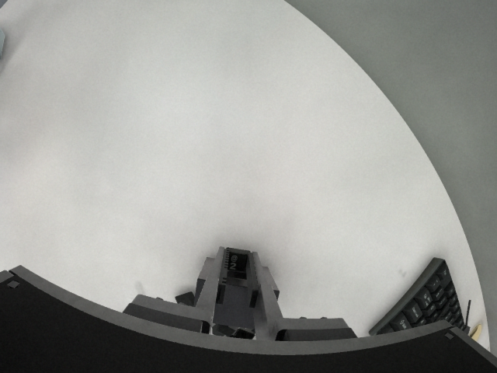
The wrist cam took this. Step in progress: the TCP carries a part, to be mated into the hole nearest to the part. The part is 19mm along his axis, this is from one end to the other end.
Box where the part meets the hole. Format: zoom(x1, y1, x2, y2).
zoom(200, 210, 300, 310)
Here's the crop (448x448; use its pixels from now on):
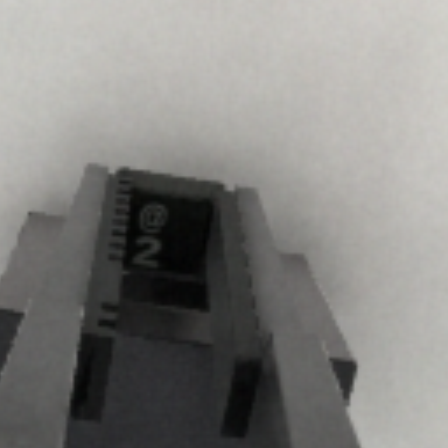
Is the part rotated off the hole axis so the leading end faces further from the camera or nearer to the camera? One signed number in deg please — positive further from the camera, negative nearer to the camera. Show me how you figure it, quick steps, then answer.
If it were straight, the part would be seen about 71° from end-on
It's seen about 67° from end-on
Its back end leans 71 - 67 = 4° nearer to the camera, so its leading end points further from the camera
So: 4
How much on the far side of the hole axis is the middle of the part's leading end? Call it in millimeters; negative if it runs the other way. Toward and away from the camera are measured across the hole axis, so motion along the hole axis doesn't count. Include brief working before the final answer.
Leading end at (154, 279), hole at (175, 289)
Gap along the axis ≈ 1.2 mm
Pushed straight in, it lands at (153, 285)
Its miss has a component of 0.3 px nearer to the camera
Scale that way ≈ 1.96 px/mm
Offset = 0.3 / 1.96 = 0.2 mm
So: -0.2
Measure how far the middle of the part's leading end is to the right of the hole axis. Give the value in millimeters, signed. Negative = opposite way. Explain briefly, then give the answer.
Leading end at (154, 279), hole at (175, 289)
Gap along the axis ≈ 1.2 mm
Pushed straight in, it lands at (153, 285)
Its miss has a component of 22.2 px to the left
Scale that way ≈ 6.01 px/mm
Offset = 22.2 / 6.01 = 3.7 mm
So: -3.7
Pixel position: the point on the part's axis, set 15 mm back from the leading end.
(168, 197)
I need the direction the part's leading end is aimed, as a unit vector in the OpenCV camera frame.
[-0.17, 0.99, 0.02]
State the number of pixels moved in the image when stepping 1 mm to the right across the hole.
6.0
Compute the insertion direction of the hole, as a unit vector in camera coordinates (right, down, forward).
[-0.18, 0.98, -0.05]
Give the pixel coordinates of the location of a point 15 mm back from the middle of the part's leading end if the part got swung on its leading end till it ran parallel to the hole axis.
(169, 196)
